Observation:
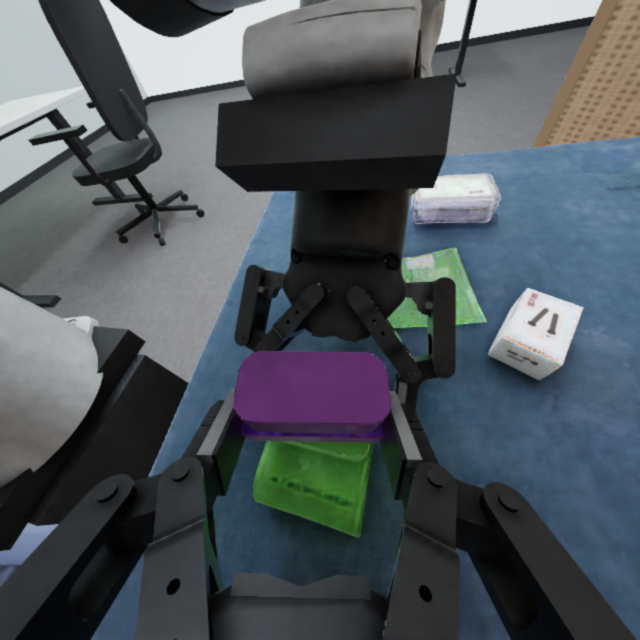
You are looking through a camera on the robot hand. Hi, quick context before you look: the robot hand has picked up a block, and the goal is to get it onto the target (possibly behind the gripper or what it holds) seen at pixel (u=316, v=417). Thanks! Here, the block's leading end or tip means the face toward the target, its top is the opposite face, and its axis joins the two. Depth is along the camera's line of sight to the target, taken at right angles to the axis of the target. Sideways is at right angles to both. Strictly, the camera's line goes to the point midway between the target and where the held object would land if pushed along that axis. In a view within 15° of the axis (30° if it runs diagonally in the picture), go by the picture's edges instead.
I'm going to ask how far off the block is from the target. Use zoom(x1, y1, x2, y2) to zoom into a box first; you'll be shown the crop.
zoom(200, 330, 400, 530)
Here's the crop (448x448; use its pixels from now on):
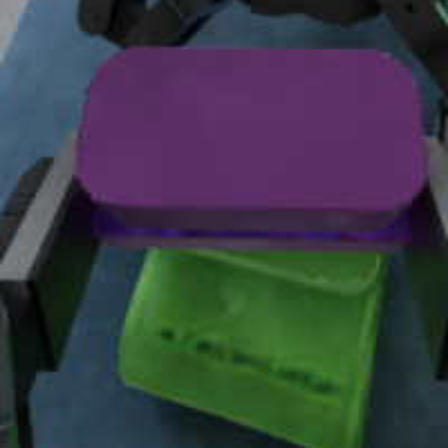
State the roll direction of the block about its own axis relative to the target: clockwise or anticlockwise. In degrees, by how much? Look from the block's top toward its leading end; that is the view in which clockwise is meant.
Anticlockwise, 14 degrees
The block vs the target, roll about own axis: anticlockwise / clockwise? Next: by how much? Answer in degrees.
Anticlockwise, 14 degrees
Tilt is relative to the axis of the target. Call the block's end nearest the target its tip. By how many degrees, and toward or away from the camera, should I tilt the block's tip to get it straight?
7 degrees, toward the camera.
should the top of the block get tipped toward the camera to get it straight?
no
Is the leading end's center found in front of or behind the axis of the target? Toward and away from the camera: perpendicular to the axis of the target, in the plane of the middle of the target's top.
Behind
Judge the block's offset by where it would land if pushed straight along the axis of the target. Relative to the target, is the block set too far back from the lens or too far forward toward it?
Too far back from the lens, 2 mm.
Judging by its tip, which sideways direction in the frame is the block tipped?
Left
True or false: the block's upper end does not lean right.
false
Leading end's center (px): (255, 177)
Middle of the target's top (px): (261, 195)
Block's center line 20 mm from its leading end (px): (253, 155)
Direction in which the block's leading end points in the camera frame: [0.00, 0.53, 0.85]
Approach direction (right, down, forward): [0.15, 0.57, 0.81]
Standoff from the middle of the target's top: 7 mm
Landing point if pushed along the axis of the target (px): (260, 185)
